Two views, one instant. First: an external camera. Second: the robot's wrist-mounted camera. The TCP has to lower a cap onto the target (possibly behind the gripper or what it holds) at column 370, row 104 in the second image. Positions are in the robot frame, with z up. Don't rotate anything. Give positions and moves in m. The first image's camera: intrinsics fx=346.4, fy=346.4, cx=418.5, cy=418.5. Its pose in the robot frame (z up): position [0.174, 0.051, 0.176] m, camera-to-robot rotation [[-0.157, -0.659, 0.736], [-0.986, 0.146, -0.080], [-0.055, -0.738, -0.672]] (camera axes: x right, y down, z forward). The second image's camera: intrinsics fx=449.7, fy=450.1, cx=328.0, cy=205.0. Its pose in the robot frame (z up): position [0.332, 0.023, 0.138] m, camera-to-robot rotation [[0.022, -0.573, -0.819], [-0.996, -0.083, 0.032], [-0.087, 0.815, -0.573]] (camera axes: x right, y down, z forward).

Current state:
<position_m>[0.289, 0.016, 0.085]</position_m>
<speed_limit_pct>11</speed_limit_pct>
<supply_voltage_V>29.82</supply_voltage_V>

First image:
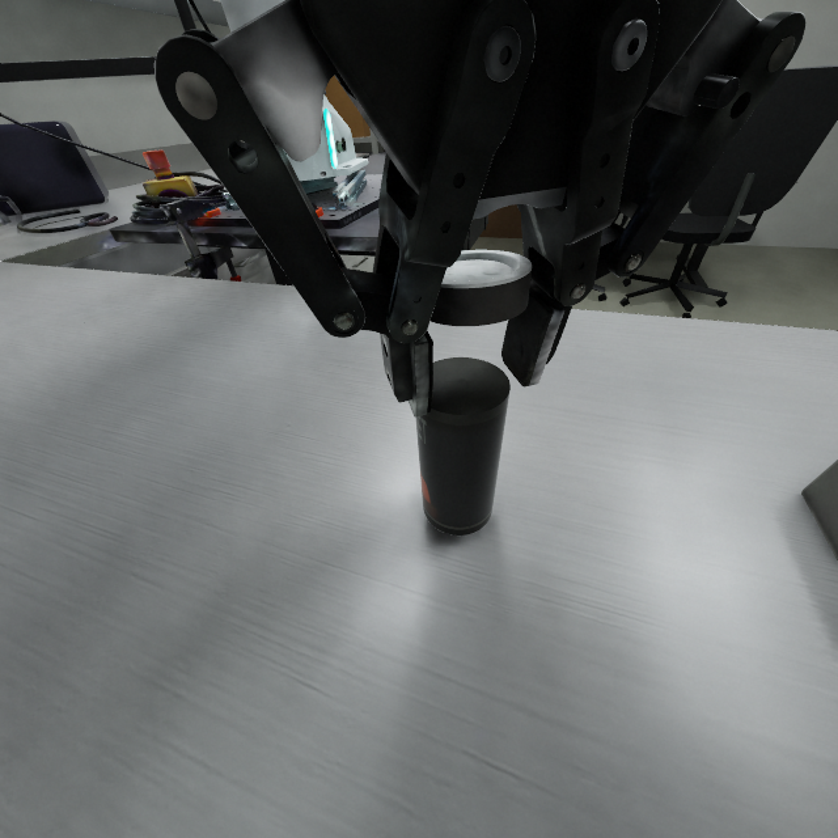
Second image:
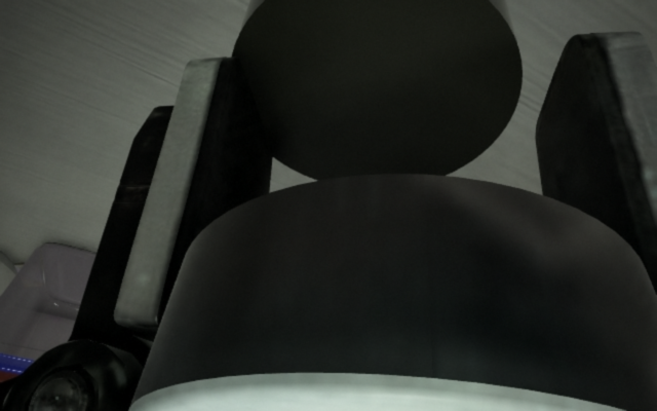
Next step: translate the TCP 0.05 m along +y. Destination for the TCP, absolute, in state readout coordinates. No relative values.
[0.289, 0.066, 0.085]
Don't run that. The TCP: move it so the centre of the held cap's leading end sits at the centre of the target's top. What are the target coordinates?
[0.286, 0.019, 0.052]
